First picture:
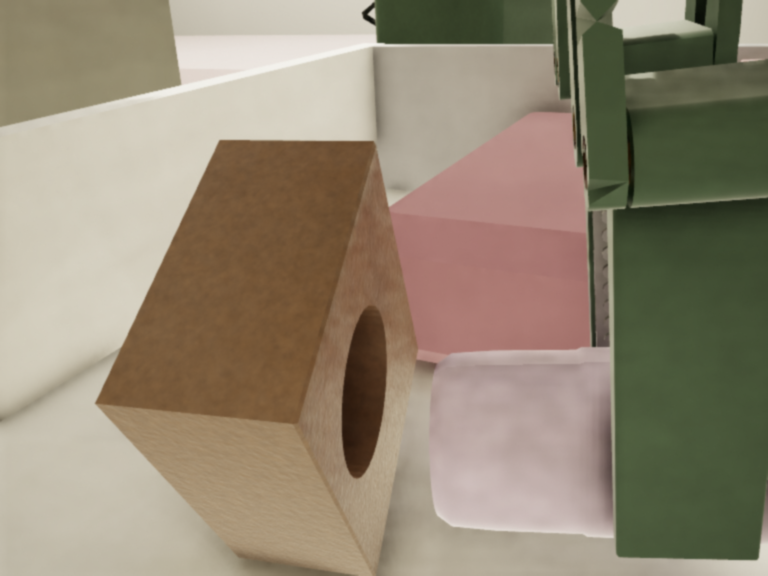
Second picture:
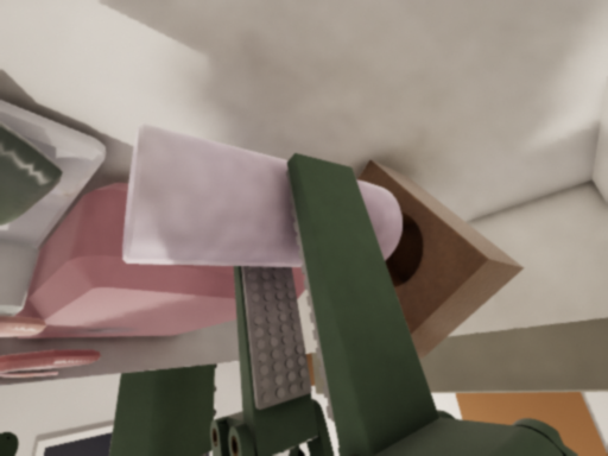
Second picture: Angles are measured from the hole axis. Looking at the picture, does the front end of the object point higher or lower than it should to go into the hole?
higher
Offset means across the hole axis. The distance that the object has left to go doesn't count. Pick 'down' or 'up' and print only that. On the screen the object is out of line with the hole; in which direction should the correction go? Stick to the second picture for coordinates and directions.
down
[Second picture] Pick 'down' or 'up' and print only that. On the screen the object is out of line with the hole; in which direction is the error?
up
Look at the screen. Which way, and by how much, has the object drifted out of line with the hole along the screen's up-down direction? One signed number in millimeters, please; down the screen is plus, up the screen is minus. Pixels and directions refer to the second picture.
-8.6 mm
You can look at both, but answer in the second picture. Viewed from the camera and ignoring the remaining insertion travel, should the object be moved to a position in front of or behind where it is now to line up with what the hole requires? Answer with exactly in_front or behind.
behind
